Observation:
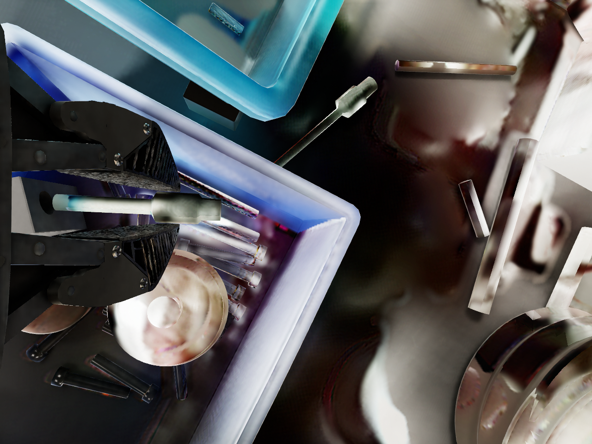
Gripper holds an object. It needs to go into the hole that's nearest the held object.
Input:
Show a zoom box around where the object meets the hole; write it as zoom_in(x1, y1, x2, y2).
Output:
zoom_in(30, 170, 130, 270)
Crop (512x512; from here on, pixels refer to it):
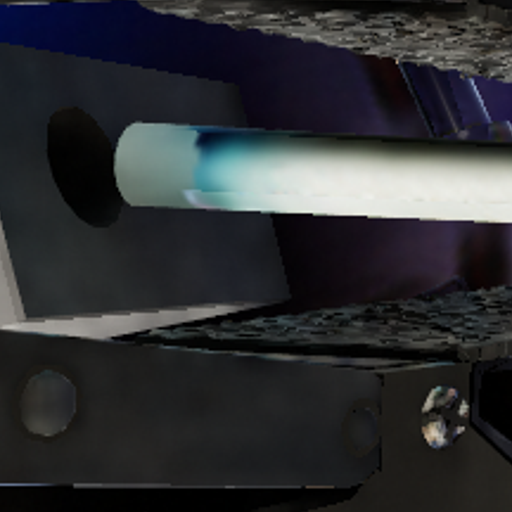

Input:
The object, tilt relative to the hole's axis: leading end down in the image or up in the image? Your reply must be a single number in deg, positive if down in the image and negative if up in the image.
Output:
-15

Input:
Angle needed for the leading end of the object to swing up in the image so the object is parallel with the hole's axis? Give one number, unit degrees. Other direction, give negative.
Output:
-15

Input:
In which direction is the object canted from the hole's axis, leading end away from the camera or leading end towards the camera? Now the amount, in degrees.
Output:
2° away

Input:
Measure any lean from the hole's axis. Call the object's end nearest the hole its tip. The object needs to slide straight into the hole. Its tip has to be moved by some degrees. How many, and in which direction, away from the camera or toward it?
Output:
2 degrees, toward the camera.

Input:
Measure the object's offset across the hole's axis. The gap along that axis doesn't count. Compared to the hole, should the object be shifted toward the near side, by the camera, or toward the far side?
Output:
Toward the near side, 2.1 mm.

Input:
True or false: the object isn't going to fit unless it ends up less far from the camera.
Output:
True
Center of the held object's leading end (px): (137, 164)
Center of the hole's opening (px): (86, 167)
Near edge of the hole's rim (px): (51, 173)
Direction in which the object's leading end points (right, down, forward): [-0.99, -0.04, -0.16]
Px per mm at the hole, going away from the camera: 5.1
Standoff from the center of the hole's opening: 3.9 mm
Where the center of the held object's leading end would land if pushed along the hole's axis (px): (98, 171)
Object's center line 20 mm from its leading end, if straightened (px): (335, 126)
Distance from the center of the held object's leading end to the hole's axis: 2.2 mm
